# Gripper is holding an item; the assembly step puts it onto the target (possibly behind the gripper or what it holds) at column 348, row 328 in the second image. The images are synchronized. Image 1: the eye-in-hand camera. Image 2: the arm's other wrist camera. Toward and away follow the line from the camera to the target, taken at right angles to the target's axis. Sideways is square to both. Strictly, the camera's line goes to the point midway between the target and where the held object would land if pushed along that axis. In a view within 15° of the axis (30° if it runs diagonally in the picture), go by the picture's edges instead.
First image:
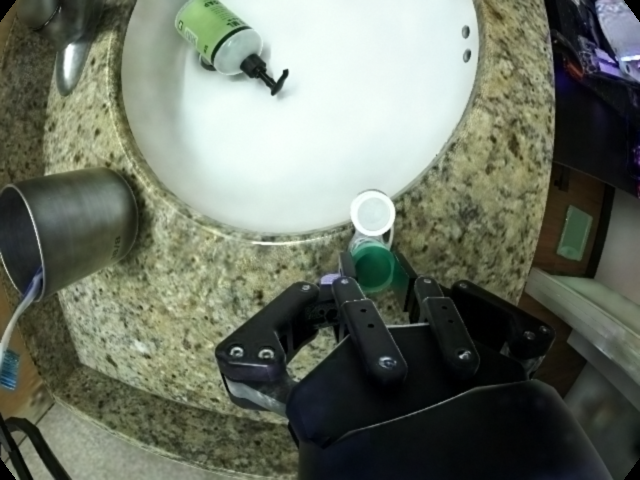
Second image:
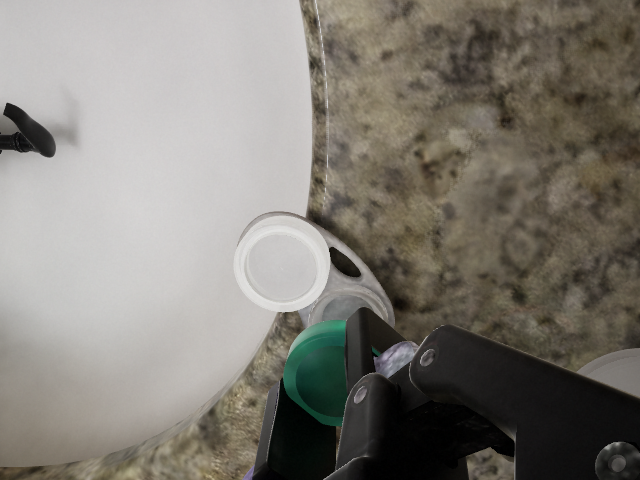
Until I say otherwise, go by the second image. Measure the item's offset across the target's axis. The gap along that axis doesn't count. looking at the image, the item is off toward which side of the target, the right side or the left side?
the left side

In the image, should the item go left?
No

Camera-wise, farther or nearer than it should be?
Farther

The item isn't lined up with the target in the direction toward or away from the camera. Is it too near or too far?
Too far
